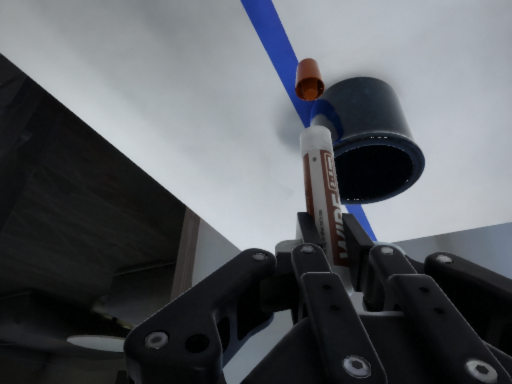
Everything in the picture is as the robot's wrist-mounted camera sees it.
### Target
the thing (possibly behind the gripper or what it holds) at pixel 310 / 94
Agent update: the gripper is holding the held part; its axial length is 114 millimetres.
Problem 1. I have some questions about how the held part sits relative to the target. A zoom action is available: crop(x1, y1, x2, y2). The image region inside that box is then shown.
crop(250, 70, 380, 200)
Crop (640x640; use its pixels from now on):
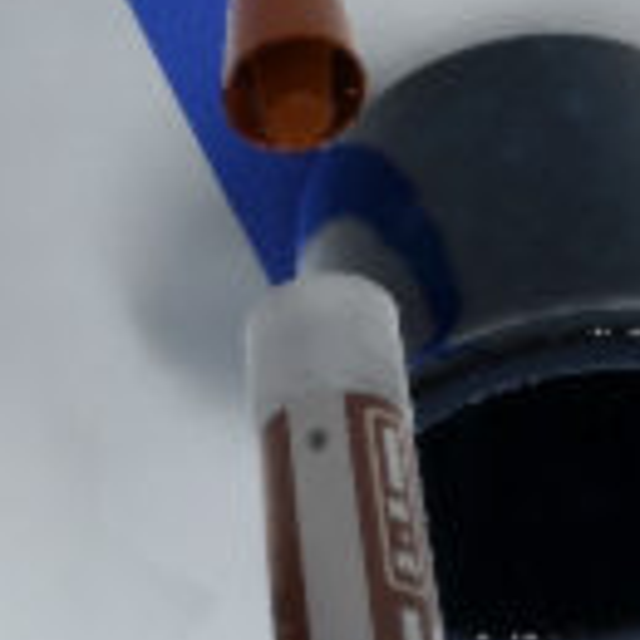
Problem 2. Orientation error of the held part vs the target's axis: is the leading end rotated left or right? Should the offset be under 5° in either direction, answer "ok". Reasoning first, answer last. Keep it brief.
Leading end at (319, 322)
30 mm back along its center line: (344, 533)
If it were straight, that would be at (339, 521)
The difference has a component of 3.8 px right
At about 9.34 px/mm, that's 3.8 / 9.34 = 0.4 mm
Its rear end leans asin(0.4 / 30) = 1° that way, so its leading end points left
=> ok
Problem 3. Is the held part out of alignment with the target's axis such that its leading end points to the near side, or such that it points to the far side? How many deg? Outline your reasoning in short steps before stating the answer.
Leading end at (319, 322)
30 mm back along its center line: (344, 533)
If it were straight, that would be at (339, 521)
The difference has a component of 13.3 px to the far side
At about 5.57 px/mm, that's 13.3 / 5.57 = 2.4 mm
Its rear end leans asin(2.4 / 30) = 5° that way, so its leading end points to the near side
=> Near side, 5°
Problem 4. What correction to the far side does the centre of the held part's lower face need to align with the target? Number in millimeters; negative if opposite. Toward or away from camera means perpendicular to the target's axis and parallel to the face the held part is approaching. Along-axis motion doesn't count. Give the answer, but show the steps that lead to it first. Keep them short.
Leading end at (319, 322), target at (297, 122)
Gap along the axis ≈ 31.0 mm
Pushed straight on, it lands at (302, 152)
Its miss has a component of 29.7 px to the far side
Scale that way ≈ 6.2 px/mm
Offset = 29.7 / 6.2 = 4.8 mm
=> -4.8
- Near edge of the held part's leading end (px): (314, 272)
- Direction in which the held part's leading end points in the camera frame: [0.00, -0.86, 0.51]
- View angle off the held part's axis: 50°
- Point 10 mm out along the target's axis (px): (302, 174)
